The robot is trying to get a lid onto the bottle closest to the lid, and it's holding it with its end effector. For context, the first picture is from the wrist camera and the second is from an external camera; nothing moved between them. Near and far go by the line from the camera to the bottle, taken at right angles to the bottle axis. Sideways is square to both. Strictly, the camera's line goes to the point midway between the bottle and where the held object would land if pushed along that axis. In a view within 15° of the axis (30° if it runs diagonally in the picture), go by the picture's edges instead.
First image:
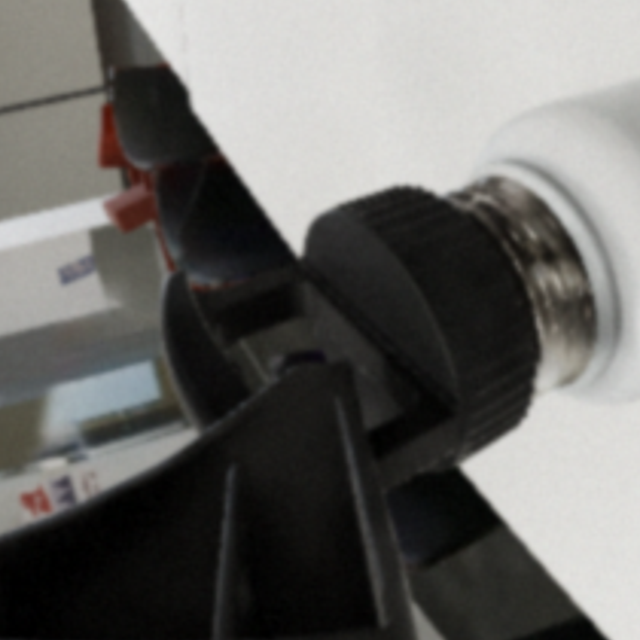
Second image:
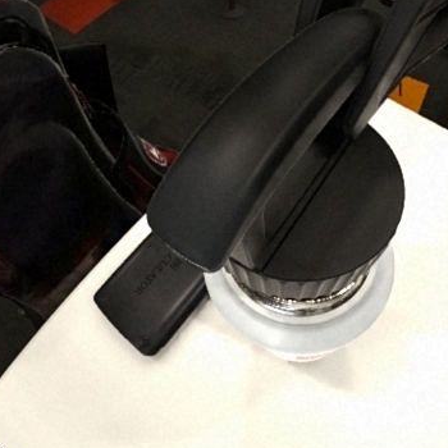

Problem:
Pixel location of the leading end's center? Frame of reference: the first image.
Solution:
(442, 313)

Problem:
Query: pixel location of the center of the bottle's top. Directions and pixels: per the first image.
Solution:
(470, 304)

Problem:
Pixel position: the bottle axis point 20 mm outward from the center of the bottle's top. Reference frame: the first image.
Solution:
(404, 331)

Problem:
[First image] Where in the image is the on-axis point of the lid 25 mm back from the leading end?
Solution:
(357, 353)

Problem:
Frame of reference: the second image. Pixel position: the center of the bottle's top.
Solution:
(299, 229)

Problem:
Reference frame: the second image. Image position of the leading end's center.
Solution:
(294, 206)

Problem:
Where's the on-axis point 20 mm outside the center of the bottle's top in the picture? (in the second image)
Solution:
(299, 206)

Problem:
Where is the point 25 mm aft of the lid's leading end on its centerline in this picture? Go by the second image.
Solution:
(298, 165)

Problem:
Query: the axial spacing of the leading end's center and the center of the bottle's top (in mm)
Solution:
10.7

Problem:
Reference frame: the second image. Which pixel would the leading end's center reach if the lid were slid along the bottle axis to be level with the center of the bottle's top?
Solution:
(294, 218)

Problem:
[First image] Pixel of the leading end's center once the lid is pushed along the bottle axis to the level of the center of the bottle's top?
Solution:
(477, 298)

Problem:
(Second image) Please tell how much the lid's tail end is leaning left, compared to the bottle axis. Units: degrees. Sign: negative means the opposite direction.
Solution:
-2

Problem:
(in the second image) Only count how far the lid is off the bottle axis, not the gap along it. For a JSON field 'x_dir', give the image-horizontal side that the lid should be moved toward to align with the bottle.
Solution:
right

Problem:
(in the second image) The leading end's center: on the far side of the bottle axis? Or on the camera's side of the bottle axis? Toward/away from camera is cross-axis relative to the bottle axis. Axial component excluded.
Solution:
Far side

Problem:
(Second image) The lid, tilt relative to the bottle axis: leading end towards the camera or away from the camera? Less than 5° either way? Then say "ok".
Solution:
ok

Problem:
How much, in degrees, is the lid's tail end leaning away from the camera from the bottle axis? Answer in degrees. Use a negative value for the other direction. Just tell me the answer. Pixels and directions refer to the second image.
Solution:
3

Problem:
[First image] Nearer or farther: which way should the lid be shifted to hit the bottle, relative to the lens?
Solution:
Farther

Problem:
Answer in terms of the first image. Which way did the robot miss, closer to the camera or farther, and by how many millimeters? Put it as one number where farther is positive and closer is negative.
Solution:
-4.7 mm

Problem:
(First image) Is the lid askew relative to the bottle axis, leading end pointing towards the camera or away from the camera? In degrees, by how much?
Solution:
3° away
